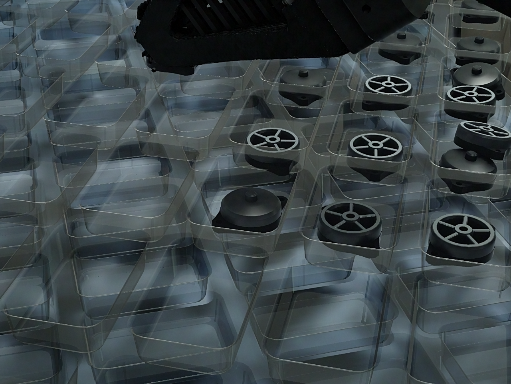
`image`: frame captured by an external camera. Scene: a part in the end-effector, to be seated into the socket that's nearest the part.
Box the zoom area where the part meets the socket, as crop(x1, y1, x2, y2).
crop(50, 0, 260, 210)
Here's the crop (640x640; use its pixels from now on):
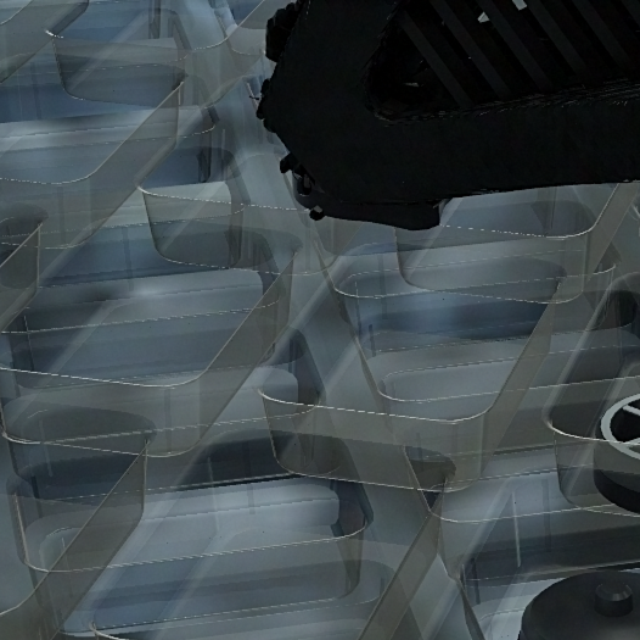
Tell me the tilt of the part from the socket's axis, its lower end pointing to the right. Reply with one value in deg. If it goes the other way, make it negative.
0
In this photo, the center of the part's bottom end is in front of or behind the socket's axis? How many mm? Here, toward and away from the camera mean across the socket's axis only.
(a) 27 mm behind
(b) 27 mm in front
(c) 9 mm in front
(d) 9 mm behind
d
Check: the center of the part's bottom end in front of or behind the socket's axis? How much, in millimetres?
behind, 9 mm
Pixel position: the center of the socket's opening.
(415, 326)
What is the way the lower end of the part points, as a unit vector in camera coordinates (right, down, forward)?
[-0.01, 0.86, 0.51]
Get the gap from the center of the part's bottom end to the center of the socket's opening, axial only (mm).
13 mm
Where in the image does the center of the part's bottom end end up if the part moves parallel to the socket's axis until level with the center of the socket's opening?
(379, 292)
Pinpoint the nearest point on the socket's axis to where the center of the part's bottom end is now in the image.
(412, 220)
